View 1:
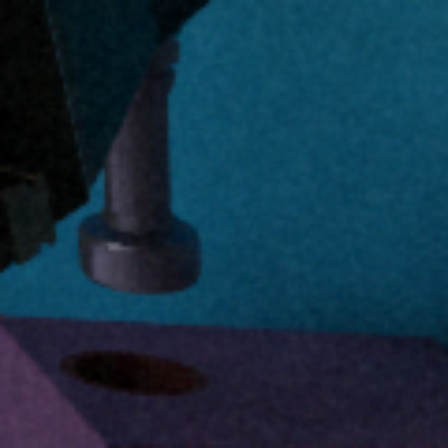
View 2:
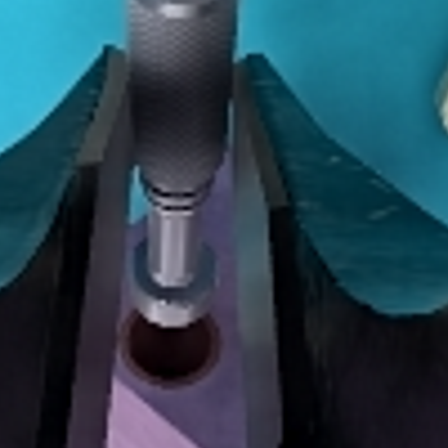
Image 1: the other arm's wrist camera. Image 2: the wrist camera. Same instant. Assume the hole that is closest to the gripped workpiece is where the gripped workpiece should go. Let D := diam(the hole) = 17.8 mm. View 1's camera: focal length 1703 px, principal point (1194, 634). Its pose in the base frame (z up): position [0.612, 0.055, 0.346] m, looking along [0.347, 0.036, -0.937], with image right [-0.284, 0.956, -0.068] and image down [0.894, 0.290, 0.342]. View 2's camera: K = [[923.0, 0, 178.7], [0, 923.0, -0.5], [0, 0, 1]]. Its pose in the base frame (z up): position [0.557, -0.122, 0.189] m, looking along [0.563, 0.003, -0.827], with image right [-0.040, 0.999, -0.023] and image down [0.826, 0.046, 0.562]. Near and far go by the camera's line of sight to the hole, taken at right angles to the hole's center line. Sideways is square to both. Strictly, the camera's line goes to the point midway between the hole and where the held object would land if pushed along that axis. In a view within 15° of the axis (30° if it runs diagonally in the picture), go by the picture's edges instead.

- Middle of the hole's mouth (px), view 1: (135, 373)
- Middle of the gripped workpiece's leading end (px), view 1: (141, 275)
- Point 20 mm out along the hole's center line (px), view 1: (143, 259)
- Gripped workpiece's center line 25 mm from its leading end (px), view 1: (134, 128)
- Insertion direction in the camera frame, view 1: [-0.28, 0.89, 0.35]
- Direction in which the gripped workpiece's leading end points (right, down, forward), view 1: [-0.26, 0.83, 0.49]
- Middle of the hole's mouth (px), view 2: (169, 341)
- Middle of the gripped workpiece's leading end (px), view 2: (173, 287)
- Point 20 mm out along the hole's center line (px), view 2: (173, 278)
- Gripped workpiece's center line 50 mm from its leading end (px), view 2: (178, 126)
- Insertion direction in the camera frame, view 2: [-0.04, 0.83, 0.56]
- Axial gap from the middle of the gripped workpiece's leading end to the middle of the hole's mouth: 17.4 mm
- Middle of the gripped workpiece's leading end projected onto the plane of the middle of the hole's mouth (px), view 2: (170, 342)
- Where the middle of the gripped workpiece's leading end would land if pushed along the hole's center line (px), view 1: (134, 373)
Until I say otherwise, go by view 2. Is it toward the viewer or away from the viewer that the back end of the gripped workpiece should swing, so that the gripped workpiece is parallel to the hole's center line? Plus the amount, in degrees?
Away, 9 degrees
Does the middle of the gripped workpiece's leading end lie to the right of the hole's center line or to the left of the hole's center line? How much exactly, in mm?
Right, 0.1 mm
